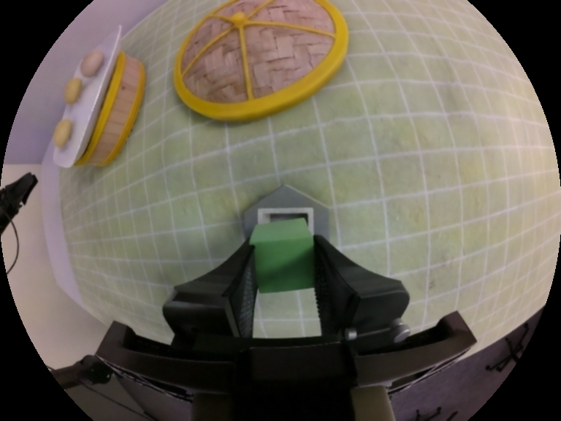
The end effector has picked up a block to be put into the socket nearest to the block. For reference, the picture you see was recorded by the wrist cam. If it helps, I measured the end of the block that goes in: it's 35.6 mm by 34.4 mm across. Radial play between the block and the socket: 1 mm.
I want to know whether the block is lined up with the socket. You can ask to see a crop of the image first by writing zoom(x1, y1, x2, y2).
zoom(250, 190, 350, 290)
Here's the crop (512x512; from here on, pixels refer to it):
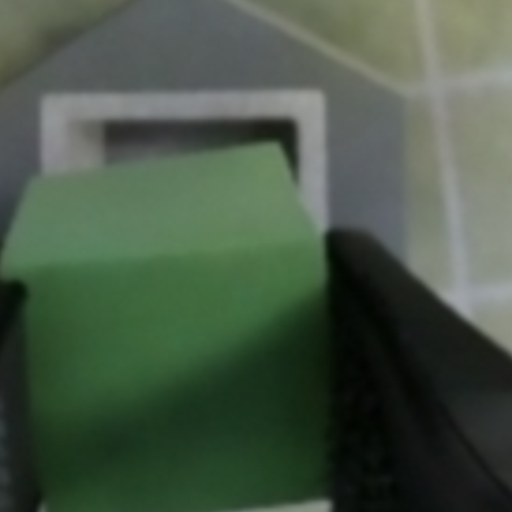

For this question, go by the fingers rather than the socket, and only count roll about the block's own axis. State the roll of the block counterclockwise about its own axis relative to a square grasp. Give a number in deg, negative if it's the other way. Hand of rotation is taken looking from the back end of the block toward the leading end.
7

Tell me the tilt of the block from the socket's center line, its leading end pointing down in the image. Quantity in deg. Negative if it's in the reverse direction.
-7

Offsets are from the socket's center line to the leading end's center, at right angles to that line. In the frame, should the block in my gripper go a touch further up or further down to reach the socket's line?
up

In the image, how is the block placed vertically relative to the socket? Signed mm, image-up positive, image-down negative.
-1.8 mm

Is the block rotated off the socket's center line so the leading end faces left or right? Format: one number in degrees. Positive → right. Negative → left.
-14

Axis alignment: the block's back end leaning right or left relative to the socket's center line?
Right

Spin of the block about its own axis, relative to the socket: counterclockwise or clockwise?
Counterclockwise

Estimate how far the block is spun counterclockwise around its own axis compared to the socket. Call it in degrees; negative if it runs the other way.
5

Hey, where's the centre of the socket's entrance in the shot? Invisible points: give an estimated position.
(181, 233)

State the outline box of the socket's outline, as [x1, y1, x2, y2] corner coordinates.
[61, 116, 302, 345]

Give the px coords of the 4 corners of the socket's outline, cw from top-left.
(61, 119), (299, 116), (302, 345), (73, 338)

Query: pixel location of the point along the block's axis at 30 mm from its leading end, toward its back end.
(176, 374)

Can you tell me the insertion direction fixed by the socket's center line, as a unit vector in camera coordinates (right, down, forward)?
[0.22, -0.10, 0.97]

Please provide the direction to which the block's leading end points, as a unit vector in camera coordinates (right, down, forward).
[-0.02, -0.23, 0.97]

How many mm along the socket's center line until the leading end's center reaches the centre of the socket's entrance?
16.3 mm

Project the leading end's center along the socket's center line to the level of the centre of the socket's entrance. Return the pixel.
(191, 245)
